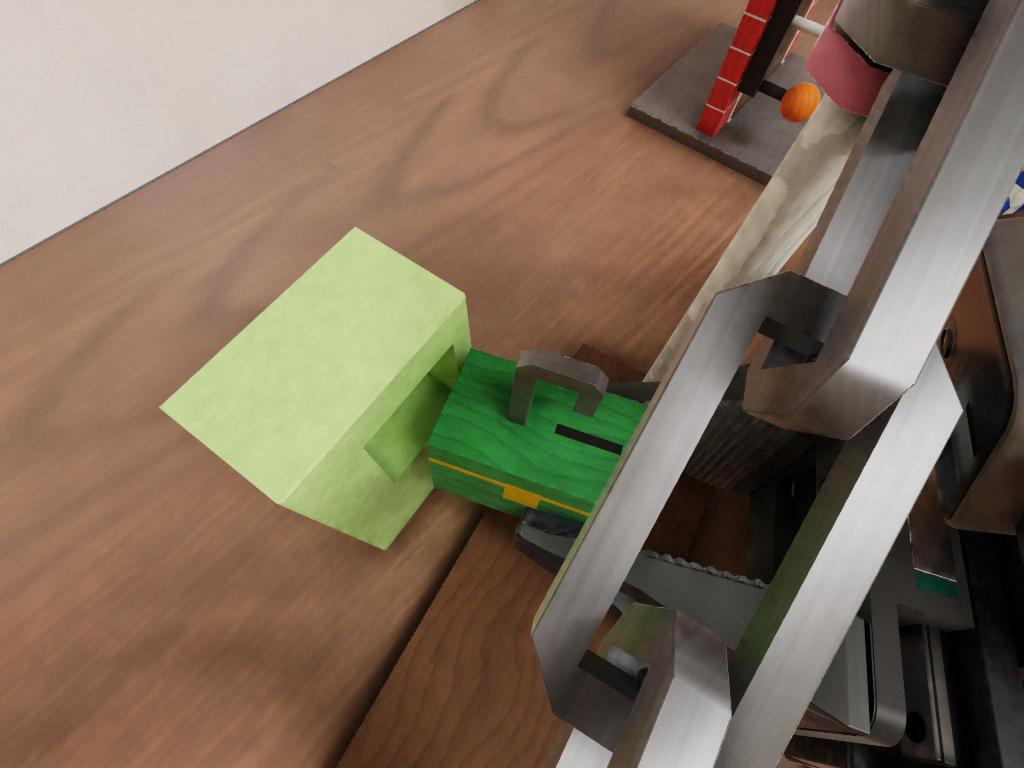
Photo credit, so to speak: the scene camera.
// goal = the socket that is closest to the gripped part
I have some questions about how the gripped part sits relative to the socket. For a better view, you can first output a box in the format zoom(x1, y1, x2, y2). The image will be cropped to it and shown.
zoom(310, 230, 700, 620)
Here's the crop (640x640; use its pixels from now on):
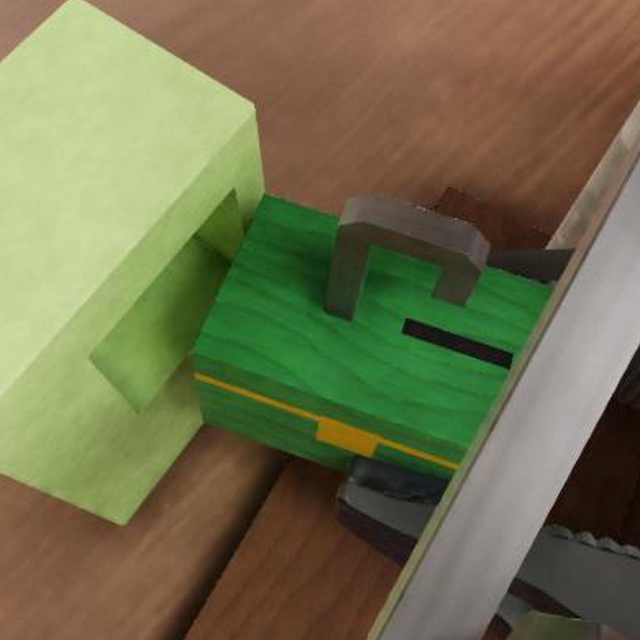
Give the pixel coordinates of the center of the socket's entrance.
(183, 309)
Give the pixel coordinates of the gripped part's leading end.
(231, 312)
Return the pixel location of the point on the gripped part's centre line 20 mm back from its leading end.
(335, 347)
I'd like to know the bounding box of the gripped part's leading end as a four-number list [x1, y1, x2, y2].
[189, 191, 264, 422]
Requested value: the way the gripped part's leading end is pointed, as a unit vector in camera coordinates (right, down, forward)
[-0.95, -0.31, 0.09]
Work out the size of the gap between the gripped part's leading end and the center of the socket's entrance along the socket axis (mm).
7.2 mm
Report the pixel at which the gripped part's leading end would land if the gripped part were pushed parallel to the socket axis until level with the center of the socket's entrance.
(200, 291)
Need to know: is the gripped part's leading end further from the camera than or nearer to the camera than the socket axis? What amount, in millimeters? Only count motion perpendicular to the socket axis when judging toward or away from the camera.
Further, 2.0 mm
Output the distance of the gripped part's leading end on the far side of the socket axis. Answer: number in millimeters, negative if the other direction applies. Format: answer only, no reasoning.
2.0
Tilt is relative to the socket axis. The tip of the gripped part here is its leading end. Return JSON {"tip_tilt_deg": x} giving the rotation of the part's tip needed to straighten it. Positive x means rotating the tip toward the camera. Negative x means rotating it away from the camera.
{"tip_tilt_deg": -5}
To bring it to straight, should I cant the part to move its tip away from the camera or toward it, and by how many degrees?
Tip away from the camera, 5°
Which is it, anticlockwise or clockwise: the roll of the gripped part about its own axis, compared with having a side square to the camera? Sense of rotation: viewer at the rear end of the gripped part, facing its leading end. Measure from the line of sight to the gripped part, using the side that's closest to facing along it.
Clockwise
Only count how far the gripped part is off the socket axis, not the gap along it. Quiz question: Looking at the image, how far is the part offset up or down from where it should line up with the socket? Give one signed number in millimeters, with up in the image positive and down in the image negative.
+4.5 mm
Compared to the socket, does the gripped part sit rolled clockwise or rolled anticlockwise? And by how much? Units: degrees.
Clockwise, 7°
